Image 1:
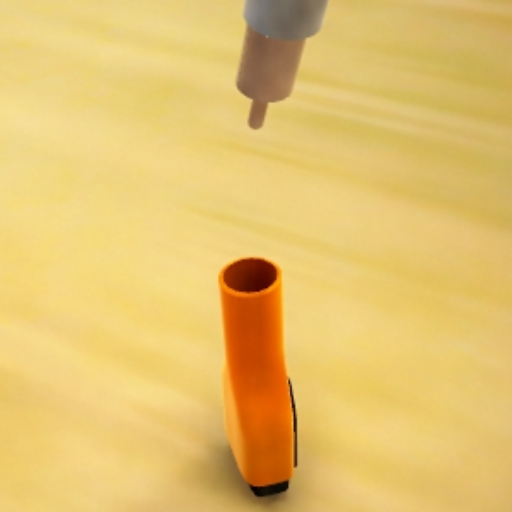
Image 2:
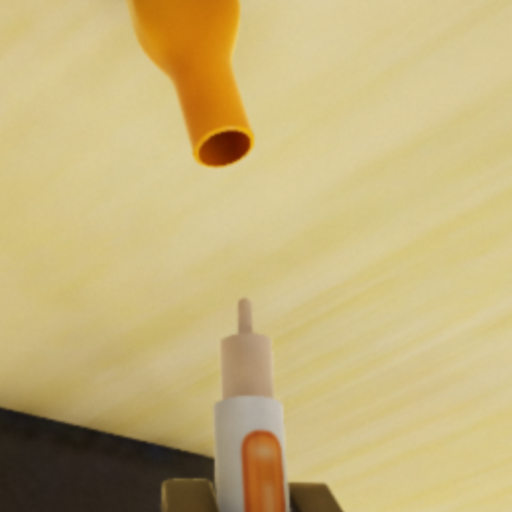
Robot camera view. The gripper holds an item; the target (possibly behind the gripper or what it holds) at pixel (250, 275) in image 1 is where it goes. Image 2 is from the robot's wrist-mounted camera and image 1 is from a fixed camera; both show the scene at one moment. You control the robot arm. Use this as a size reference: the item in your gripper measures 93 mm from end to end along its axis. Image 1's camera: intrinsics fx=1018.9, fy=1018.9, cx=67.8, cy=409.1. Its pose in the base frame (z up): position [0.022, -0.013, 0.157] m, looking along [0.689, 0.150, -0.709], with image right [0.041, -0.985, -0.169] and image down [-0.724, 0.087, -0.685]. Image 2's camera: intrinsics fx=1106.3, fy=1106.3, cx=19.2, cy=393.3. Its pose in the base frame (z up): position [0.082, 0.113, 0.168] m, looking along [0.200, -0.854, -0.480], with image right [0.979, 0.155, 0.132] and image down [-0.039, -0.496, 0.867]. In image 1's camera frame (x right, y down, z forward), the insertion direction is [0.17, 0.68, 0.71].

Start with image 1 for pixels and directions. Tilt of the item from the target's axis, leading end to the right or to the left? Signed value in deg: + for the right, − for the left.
-12.0
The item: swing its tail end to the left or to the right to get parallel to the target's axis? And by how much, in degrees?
left, 12.0 deg
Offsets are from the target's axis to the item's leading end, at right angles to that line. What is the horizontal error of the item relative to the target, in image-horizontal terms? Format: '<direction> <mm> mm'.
right 1.8 mm
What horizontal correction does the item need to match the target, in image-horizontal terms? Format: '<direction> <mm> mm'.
left 1.8 mm
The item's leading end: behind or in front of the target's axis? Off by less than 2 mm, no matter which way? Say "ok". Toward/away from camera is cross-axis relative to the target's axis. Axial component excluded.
in front
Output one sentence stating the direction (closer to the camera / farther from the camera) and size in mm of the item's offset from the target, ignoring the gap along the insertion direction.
The item is 2.9 mm closer to the camera.
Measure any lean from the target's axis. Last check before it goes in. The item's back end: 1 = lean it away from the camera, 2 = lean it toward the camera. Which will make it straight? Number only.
1
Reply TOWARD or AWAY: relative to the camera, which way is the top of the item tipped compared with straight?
TOWARD
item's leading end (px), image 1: (254, 128)
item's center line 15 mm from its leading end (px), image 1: (275, 34)
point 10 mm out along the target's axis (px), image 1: (247, 225)
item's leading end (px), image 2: (244, 298)
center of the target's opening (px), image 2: (224, 148)
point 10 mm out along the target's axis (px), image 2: (238, 195)
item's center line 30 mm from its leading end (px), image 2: (250, 486)
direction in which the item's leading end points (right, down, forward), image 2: [0.03, -0.95, 0.32]
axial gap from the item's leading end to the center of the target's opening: 29.0 mm
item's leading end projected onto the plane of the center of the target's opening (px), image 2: (204, 155)
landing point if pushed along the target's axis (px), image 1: (261, 286)
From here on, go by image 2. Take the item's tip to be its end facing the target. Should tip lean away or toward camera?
away
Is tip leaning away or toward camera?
toward
